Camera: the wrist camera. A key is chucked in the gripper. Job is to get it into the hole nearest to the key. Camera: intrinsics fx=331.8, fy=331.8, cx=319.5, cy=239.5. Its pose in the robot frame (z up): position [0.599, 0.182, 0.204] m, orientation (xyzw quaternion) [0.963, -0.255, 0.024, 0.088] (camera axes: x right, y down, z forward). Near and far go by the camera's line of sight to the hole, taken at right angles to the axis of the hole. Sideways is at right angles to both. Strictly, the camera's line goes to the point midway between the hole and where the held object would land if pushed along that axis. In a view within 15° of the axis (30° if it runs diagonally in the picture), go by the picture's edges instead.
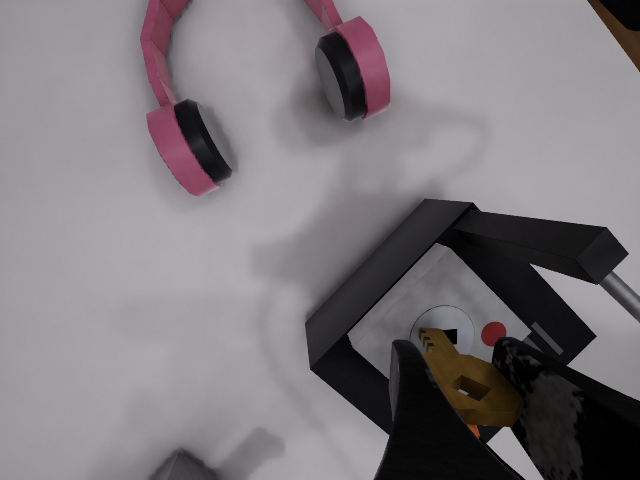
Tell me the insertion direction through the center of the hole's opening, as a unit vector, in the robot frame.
[0.00, 0.00, -1.00]

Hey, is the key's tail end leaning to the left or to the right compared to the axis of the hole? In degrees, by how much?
Left, 6°

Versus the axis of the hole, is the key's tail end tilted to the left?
Yes

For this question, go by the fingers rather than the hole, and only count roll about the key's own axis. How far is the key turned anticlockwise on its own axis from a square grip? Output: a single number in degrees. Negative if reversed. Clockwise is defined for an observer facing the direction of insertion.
-2

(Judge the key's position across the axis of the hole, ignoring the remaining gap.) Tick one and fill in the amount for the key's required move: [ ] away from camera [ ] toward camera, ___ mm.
Away from camera, 9 mm

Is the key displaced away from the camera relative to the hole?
No

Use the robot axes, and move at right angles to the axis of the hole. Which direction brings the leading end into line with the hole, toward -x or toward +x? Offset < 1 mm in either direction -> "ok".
+x

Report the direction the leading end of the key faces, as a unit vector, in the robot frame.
[0.12, -0.04, -0.99]

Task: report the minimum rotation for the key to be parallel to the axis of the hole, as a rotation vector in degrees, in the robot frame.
[2, 7, 0]

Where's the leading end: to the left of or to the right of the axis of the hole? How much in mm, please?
Left, 2 mm

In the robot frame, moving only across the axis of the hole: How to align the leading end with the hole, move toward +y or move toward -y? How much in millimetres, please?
-y, 8 mm
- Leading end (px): (427,329)
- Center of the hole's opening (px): (442,337)
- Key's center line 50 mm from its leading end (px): (477,408)
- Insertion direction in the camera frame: [-0.09, -0.16, 0.98]
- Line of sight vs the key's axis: 29°
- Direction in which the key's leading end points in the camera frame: [0.04, -0.18, 0.98]
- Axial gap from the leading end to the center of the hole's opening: 2 mm
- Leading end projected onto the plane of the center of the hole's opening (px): (426,328)
